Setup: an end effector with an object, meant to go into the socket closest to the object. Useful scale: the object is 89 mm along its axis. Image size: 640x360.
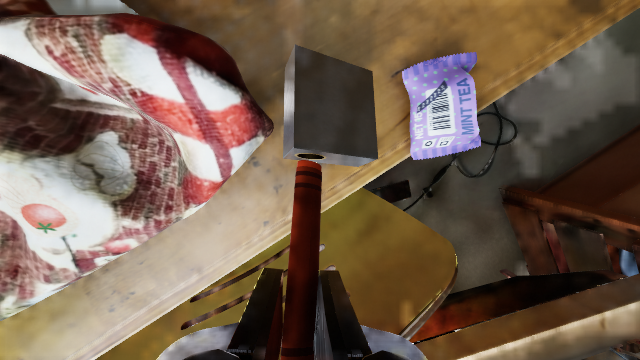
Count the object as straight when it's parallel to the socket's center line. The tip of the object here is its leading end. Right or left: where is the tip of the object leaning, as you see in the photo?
right
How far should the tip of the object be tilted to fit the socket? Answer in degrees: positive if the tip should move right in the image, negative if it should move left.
-3.0°
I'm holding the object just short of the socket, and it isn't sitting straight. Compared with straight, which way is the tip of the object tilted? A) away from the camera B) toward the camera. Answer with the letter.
A
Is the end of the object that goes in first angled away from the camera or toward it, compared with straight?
away
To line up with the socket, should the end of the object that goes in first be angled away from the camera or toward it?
toward
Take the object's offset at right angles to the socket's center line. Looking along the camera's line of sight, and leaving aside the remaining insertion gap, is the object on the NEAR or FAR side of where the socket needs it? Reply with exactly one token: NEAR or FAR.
NEAR
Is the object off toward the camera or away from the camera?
toward the camera
